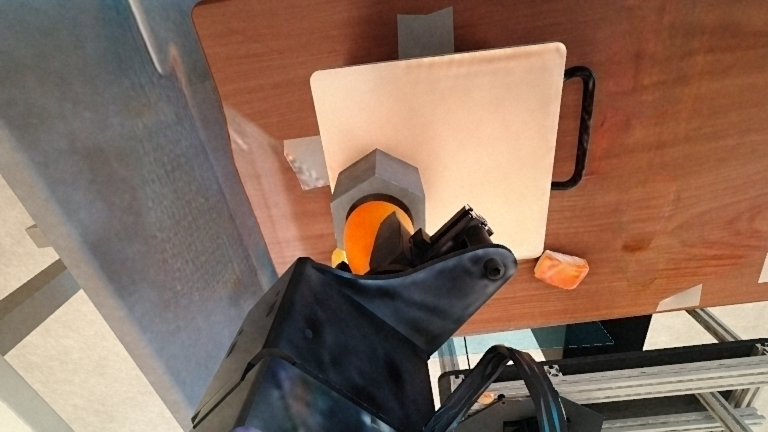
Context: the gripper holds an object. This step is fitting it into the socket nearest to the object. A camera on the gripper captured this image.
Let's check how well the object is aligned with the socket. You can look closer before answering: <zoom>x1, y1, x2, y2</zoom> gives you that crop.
<zoom>320, 160, 440, 280</zoom>
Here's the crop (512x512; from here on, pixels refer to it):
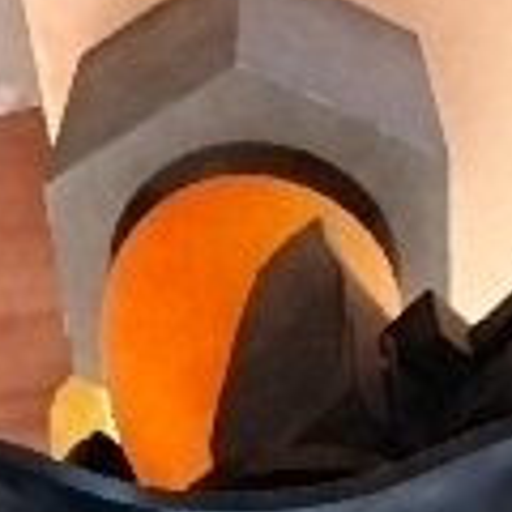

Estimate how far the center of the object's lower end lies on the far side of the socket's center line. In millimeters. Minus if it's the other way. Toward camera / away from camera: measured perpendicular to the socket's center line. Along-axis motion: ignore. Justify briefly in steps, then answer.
Leading end at (252, 309), socket at (253, 272)
Gap along the axis ≈ 6.6 mm
Pushed straight in, it lands at (252, 283)
Its miss has a component of 10.1 px further from the camera
Scale that way ≈ 6.72 px/mm
Offset = 10.1 / 6.72 = 1.5 mm
=> 1.5

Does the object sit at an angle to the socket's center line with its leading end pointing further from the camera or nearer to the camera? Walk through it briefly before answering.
Leading end at (252, 309)
10 mm back along its center line: (250, 343)
If it were straight, that would be at (252, 352)
The difference has a component of 8.7 px nearer to the camera
At about 7.07 px/mm, that's 8.7 / 7.07 = 1.2 mm
Its tail end leans asin(1.2 / 10) = 7° that way, so its leading end points further from the camera
=> Further

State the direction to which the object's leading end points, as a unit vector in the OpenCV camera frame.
[0.01, -0.36, 0.93]
